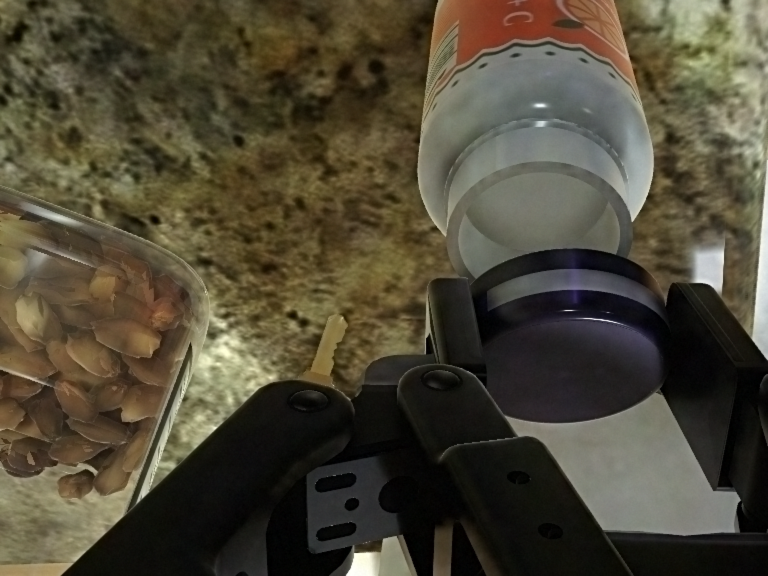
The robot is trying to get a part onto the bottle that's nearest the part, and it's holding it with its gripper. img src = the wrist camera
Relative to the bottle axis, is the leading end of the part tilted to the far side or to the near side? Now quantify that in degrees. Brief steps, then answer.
Leading end at (558, 311)
10 mm back along its center line: (562, 354)
If it were straight, that would be at (561, 346)
The difference has a component of 9.0 px to the far side
At about 3.87 px/mm, that's 9.0 / 3.87 = 2.3 mm
Its rear end leans asin(2.3 / 10) = 13° that way, so its leading end points to the near side
Final answer: near side, 13 degrees
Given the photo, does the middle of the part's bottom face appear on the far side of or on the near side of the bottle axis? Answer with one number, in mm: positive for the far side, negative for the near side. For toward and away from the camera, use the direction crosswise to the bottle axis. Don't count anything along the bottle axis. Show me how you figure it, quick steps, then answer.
Leading end at (558, 311), bottle at (538, 240)
Gap along the axis ≈ 7.6 mm
Pushed straight on, it lands at (556, 287)
Its miss has a component of 47.9 px to the far side
Scale that way ≈ 3.97 px/mm
Offset = 47.9 / 3.97 = 12.1 mm
Final answer: 12.1
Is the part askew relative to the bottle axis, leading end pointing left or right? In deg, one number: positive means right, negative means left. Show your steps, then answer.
Leading end at (558, 311)
10 mm back along its center line: (562, 354)
If it were straight, that would be at (561, 346)
The difference has a component of 0.6 px right
At about 5.4 px/mm, that's 0.6 / 5.4 = 0.1 mm
Its rear end leans asin(0.1 / 10) = 1° that way, so its leading end points left
Final answer: -1
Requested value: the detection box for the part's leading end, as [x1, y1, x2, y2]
[456, 246, 663, 366]
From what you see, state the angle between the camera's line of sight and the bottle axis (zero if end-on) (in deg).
36 degrees
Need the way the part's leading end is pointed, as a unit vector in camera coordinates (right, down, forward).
[0.04, -0.79, 0.61]
